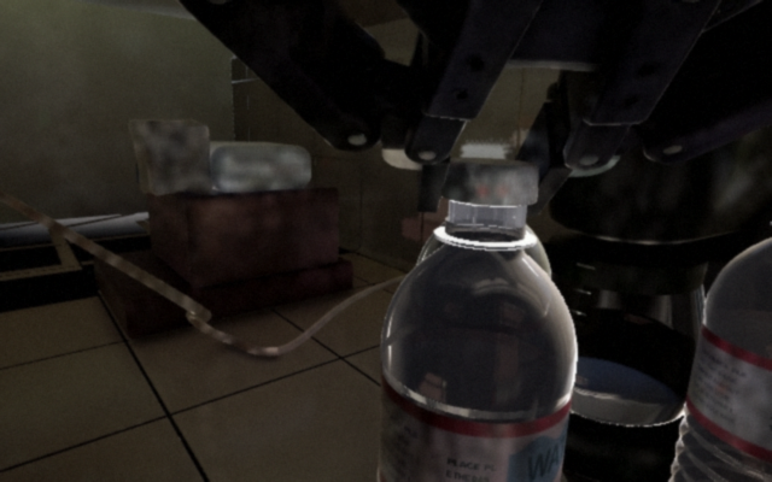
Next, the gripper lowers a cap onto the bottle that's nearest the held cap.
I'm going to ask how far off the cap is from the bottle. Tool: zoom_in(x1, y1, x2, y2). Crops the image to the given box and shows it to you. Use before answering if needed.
zoom_in(390, 100, 550, 260)
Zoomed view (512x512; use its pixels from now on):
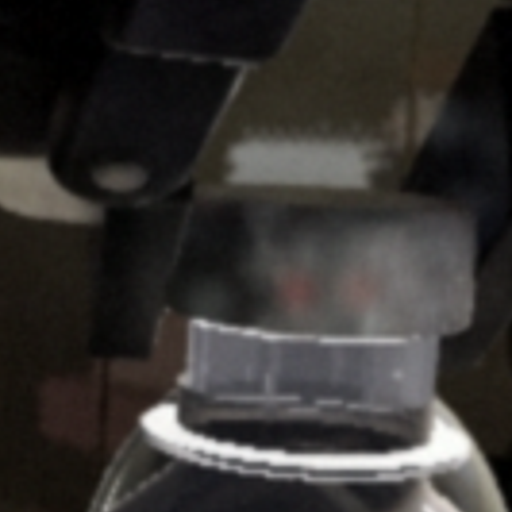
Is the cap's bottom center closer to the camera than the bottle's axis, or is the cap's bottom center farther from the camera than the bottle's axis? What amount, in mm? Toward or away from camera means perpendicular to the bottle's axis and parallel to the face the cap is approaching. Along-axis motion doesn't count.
Unclear from this view: probably between 4 mm closer and 8 mm farther. A closer look or another angle would help.
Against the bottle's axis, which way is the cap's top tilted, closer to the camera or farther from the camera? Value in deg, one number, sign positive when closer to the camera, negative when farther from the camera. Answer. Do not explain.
0
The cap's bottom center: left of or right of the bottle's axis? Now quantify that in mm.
0 mm
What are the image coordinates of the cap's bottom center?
(310, 312)
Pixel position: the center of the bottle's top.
(310, 321)
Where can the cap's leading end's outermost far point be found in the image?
(311, 292)
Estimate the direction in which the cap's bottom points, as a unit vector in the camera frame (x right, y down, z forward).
[-0.04, 0.97, 0.25]
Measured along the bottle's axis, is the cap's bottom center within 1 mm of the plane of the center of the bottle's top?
yes
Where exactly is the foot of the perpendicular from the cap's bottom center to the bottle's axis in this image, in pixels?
(311, 312)
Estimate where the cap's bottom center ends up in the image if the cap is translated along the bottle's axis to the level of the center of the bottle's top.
(309, 321)
